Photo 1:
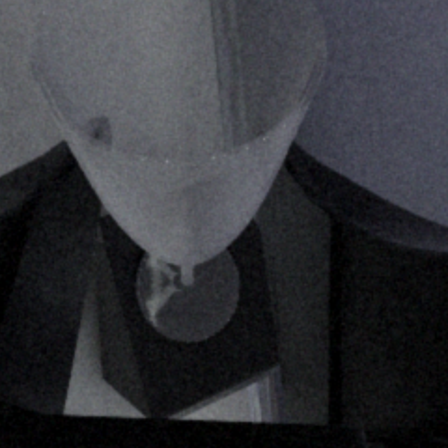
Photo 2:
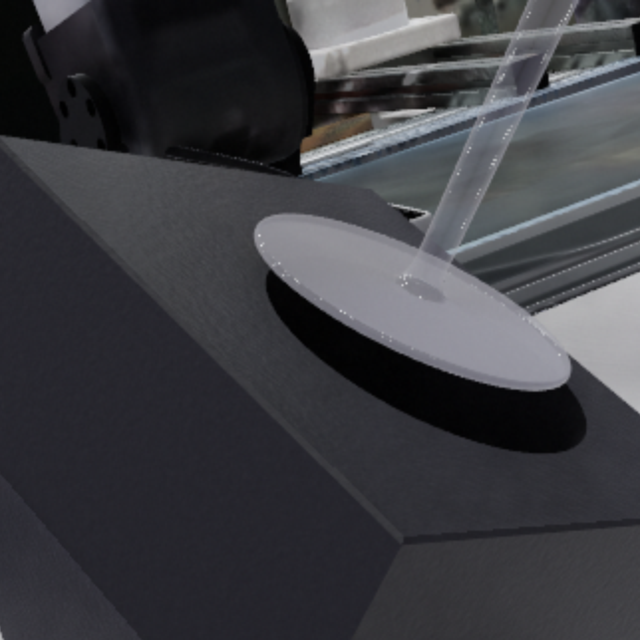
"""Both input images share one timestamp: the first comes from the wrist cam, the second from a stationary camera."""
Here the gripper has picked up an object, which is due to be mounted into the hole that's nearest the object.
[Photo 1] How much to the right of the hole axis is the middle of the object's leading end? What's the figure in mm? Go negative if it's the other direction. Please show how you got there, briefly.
Leading end at (187, 282), hole at (185, 267)
Gap along the axis ≈ 3.4 mm
Pushed straight in, it lands at (187, 284)
Its miss has a component of 1.9 px to the right
Scale that way ≈ 1.78 px/mm
Offset = 1.9 / 1.78 = 1.1 mm
Answer: 1.1
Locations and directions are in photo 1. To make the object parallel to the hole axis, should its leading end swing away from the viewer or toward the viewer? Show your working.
If it were straight, the object would be seen about 15° from end-on
It's seen about 12° from end-on
Its back end leans 15 - 12 = 3° toward the viewer, so its leading end points away from the viewer
Answer: Toward
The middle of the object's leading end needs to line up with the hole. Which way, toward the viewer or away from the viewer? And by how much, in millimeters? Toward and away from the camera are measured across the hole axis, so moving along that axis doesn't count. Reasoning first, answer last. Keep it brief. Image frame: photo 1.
Photo 1: leading end at (187, 282), hole at (185, 267)
Photo 2: leading end at (413, 303), hole at (429, 350)
Let g be the gap along the axis, d the offset away from photo 1's camera, and s the offset to the right in photo 1
s ≈ 1.1 mm
In photo 1 it looks -7.6 mm out along the axis: 0.29 g + 0.96 d - 0.01 s = -7.6
In photo 2 it looks 5.6 mm out along the axis: 0.94 g - 0.28 d - 0.19 s = 5.6
Solving: g = 3.5 mm, d = -9.0 mm
Answer: 9.0 mm away
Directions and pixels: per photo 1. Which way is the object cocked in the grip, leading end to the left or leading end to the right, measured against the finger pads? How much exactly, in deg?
2 degrees right
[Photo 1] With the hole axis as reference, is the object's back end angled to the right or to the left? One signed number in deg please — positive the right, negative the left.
0
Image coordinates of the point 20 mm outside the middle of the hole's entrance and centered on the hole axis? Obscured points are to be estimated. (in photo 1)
(184, 255)
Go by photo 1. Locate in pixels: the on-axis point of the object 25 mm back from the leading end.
(186, 270)
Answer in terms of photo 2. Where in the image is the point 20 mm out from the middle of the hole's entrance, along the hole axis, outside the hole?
(484, 242)
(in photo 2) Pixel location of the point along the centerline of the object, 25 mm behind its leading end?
(478, 164)
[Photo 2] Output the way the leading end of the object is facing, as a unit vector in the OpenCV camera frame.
[-0.41, 0.82, 0.40]
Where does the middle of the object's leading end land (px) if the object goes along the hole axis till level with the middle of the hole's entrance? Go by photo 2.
(404, 321)
